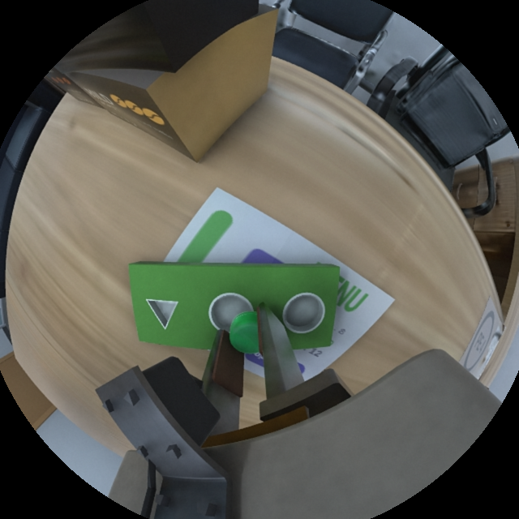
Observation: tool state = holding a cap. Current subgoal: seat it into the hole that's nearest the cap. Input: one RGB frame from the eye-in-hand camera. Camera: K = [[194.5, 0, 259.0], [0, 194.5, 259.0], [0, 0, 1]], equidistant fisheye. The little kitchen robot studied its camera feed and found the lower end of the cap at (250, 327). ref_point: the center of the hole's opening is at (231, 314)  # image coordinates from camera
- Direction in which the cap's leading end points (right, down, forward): [-0.06, -0.28, 0.96]
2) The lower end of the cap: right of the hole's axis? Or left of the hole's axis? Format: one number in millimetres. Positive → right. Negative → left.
15.4
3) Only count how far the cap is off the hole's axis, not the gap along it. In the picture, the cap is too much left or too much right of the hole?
Too much right
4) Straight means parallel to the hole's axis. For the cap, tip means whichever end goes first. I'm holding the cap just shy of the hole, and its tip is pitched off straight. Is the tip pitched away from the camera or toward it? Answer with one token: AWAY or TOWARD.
TOWARD
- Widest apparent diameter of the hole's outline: 41 px
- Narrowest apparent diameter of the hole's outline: 37 px
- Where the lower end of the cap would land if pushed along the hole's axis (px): (250, 325)
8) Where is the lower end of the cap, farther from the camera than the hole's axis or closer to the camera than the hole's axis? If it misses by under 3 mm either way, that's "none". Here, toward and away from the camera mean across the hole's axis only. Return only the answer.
Farther
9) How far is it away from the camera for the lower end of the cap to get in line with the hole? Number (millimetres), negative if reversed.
-7.2
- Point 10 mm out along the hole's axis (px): (229, 319)
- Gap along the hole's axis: 3.4 mm
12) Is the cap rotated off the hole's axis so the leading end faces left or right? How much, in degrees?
1.9 degrees left
